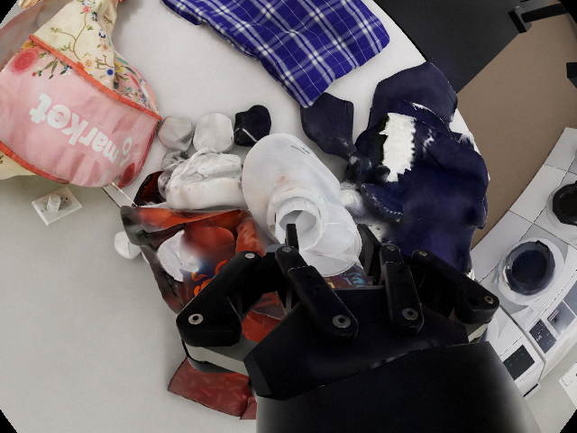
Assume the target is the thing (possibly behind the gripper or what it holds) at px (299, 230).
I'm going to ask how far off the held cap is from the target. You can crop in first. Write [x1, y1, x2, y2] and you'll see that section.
[250, 150, 410, 310]
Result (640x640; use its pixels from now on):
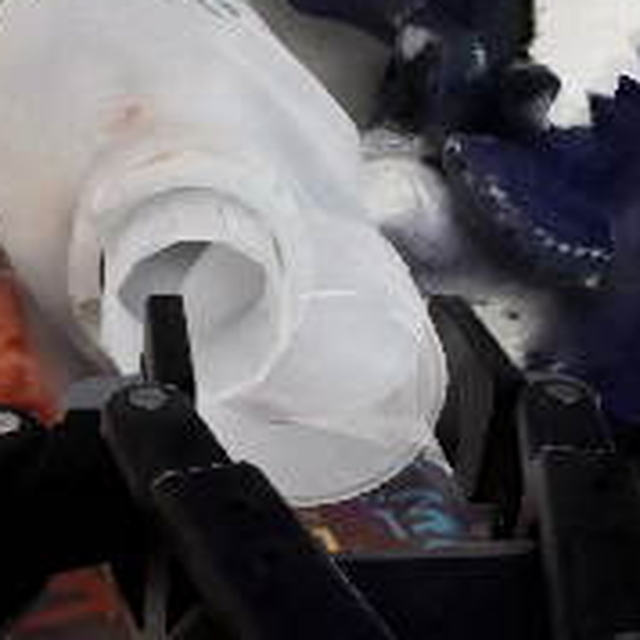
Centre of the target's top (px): (197, 321)
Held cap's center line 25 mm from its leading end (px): (319, 402)
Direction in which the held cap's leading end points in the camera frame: [-0.02, -0.45, 0.89]
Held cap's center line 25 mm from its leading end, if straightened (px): (318, 389)
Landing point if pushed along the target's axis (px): (281, 280)
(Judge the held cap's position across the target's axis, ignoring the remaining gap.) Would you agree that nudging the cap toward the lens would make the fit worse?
Yes
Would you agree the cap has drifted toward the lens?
Yes
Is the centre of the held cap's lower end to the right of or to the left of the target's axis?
Right
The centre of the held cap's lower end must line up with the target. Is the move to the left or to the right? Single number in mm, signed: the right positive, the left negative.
-19
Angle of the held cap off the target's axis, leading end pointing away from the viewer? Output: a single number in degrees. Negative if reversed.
-5.8
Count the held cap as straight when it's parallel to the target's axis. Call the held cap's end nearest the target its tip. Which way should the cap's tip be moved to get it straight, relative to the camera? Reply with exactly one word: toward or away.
away
